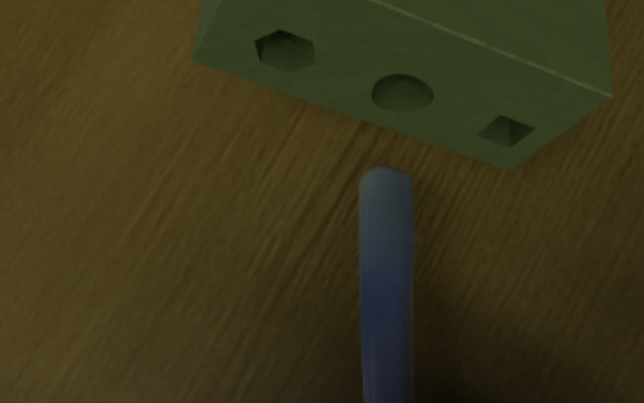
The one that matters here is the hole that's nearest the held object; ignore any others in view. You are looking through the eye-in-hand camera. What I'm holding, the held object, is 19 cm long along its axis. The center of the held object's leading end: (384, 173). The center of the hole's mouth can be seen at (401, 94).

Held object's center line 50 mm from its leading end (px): (388, 351)
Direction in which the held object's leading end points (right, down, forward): [0.01, -0.89, 0.45]
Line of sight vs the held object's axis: 60°
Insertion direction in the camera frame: [0.09, -0.88, 0.46]
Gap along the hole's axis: 19.5 mm
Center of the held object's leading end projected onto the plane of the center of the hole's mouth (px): (388, 115)
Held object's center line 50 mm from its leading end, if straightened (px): (371, 350)

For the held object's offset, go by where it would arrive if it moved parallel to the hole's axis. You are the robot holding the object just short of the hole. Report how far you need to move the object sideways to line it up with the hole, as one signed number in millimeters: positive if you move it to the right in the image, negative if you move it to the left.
+3.1 mm

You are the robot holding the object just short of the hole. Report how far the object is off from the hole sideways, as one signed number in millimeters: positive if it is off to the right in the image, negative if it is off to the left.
-3.1 mm

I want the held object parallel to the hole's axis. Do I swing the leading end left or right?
Right

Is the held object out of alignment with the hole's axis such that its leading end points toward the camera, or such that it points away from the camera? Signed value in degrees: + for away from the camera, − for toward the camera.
-1

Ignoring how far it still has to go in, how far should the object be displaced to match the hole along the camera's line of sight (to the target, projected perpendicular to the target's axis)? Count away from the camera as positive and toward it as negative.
-10.1 mm

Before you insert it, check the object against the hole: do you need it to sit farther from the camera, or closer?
Closer
